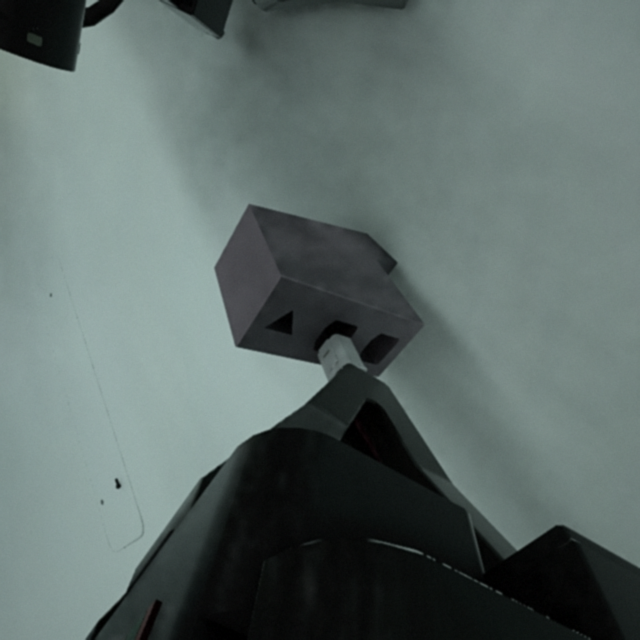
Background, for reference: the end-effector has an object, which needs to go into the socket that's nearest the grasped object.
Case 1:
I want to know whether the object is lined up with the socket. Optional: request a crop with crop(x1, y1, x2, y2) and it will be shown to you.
crop(280, 290, 390, 400)
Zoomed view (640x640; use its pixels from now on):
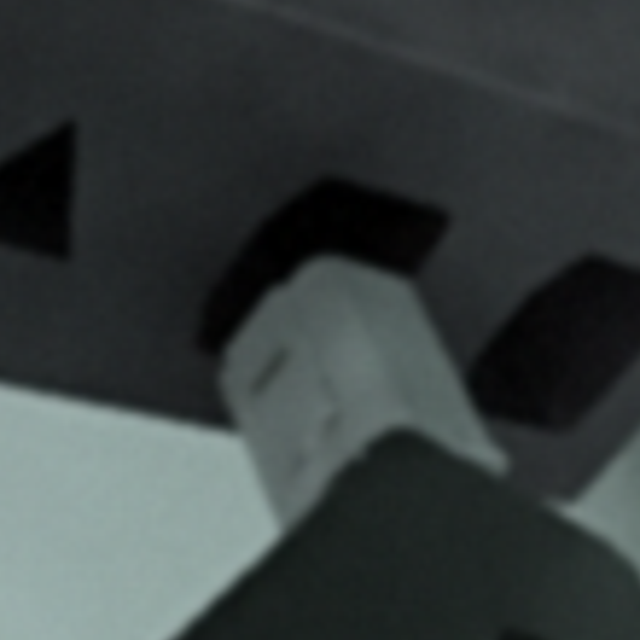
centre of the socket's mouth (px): (317,279)
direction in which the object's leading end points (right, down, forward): [-0.29, -0.63, 0.72]
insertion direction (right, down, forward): [-0.32, -0.65, 0.69]
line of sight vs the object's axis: 48°
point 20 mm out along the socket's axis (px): (455,550)
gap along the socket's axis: 2 mm
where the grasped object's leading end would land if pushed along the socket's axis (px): (295,307)
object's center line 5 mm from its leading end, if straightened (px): (340,398)
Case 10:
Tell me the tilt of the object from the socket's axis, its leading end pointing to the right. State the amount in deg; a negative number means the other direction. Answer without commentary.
1
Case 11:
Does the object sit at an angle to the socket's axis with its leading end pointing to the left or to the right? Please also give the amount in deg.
right, 1°
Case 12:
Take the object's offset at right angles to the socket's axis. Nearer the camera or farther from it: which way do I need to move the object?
Nearer the camera.
